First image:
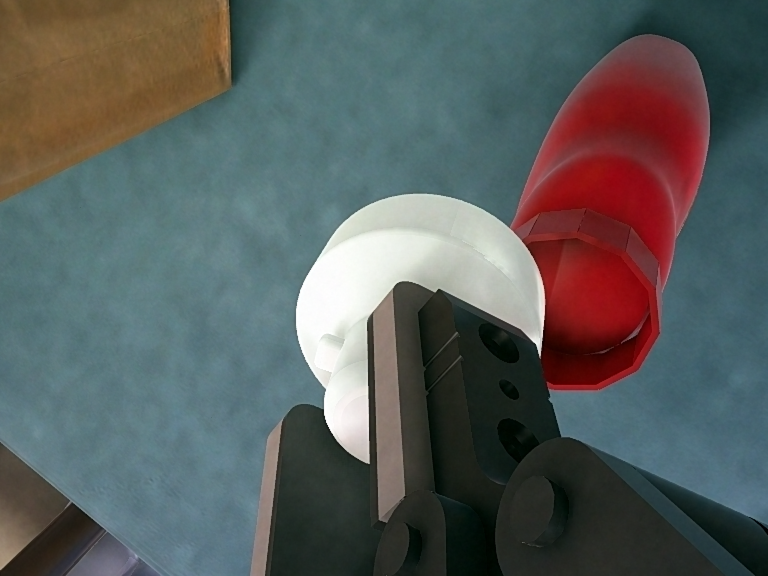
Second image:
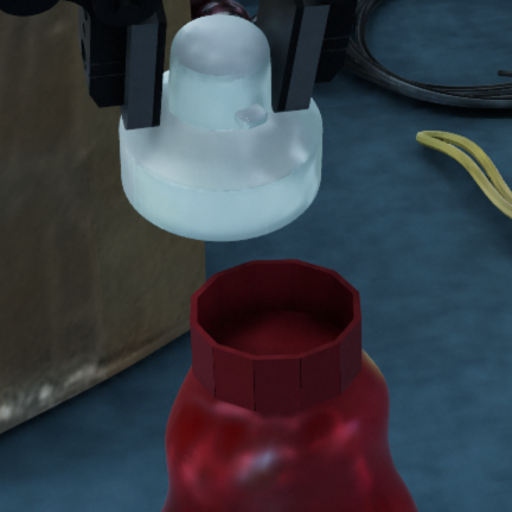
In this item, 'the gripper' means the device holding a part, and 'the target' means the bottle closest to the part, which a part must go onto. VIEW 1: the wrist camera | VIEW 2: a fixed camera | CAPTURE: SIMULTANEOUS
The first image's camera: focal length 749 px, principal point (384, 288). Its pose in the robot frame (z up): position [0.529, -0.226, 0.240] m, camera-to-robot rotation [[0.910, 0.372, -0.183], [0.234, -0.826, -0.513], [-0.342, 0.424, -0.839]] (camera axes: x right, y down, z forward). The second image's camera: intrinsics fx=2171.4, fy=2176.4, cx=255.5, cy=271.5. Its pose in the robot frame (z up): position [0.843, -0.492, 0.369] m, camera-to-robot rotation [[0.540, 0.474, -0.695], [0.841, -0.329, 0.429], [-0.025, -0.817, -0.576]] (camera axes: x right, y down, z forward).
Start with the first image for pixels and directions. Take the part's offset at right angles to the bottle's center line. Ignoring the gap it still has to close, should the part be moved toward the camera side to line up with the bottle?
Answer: No

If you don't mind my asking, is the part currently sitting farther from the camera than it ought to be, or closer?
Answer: closer
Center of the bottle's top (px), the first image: (564, 315)
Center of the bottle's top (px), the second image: (275, 307)
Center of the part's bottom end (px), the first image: (428, 297)
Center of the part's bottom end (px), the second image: (221, 175)
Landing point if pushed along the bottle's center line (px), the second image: (224, 247)
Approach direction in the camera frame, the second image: [0.02, 0.82, 0.58]
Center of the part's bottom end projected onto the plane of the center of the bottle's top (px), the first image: (454, 258)
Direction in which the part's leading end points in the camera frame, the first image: [0.23, -0.51, 0.83]

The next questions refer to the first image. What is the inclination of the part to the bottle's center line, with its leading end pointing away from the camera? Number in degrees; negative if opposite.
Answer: -2.5
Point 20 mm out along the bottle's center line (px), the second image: (273, 227)

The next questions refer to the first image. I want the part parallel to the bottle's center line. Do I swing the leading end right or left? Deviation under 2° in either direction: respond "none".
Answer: Right

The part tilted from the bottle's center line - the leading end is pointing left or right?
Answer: Left
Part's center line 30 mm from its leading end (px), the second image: (220, 62)
